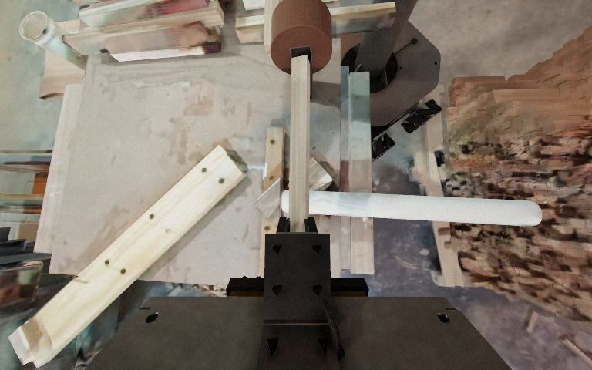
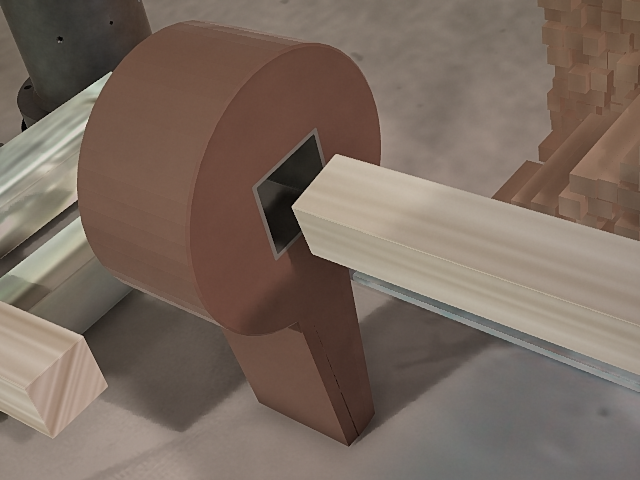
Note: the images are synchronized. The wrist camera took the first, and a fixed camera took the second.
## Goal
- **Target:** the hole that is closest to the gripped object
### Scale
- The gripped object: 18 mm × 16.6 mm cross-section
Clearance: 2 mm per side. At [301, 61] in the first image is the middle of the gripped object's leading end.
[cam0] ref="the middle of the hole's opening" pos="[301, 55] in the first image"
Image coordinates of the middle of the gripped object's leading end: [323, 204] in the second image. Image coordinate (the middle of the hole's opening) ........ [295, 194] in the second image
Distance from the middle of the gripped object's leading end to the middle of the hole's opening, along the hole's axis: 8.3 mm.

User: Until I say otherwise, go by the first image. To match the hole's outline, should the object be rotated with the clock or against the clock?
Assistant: with
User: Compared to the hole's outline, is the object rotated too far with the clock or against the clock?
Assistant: against
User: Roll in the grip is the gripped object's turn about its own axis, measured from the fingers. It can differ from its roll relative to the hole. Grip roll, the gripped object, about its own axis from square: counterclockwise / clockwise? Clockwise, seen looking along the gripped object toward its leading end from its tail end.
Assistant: counterclockwise
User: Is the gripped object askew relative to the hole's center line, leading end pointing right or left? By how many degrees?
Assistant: 0°
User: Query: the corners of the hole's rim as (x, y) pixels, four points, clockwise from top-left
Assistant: [290, 48], [309, 46], [311, 60], [293, 62]
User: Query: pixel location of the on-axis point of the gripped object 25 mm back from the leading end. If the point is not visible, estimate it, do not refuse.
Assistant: [300, 81]
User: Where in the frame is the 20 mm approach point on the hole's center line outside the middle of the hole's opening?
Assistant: [301, 70]
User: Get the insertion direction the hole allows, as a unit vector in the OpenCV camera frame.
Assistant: [0.01, -0.99, 0.12]
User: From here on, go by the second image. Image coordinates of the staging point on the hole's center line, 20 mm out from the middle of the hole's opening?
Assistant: [363, 216]
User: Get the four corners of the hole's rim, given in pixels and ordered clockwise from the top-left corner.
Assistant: [256, 188], [314, 133], [331, 199], [277, 254]
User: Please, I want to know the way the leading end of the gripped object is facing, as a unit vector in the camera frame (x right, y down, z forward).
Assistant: [-0.78, -0.28, 0.56]
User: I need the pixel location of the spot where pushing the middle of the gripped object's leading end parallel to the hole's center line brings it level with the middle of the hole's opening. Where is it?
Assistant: [296, 195]
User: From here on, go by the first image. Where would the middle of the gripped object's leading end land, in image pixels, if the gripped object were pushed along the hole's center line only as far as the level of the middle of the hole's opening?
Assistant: [301, 55]
